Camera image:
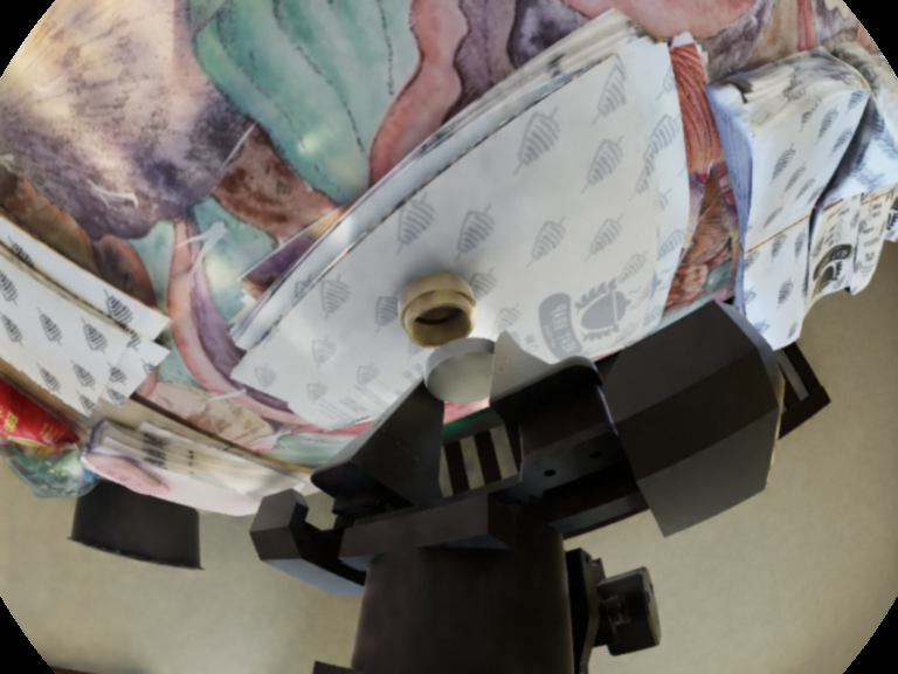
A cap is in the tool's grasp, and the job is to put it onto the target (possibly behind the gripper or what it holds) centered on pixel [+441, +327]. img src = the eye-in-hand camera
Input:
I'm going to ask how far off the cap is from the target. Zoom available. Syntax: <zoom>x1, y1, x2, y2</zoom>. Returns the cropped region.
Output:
<zoom>370, 250, 550, 430</zoom>
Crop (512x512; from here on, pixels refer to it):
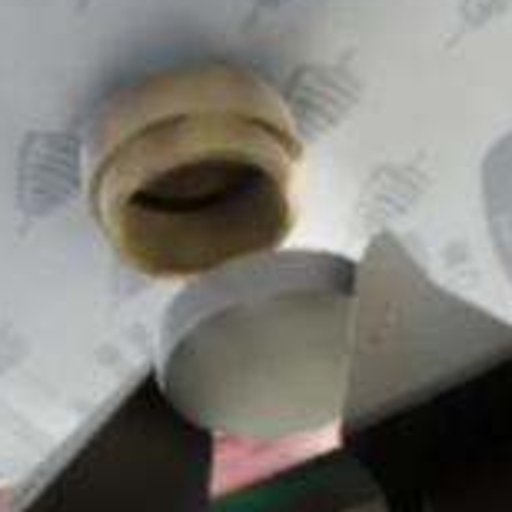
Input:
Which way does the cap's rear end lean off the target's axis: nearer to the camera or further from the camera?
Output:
nearer
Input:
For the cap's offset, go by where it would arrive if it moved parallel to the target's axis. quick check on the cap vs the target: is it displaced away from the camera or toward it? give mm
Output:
away from the camera, 6 mm
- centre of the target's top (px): (203, 220)
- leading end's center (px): (275, 330)
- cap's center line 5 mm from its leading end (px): (280, 354)
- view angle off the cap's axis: 52°
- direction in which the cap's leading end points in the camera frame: [-0.12, -0.72, 0.68]
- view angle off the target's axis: 51°
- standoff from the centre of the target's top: 21 mm
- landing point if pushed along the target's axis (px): (251, 232)
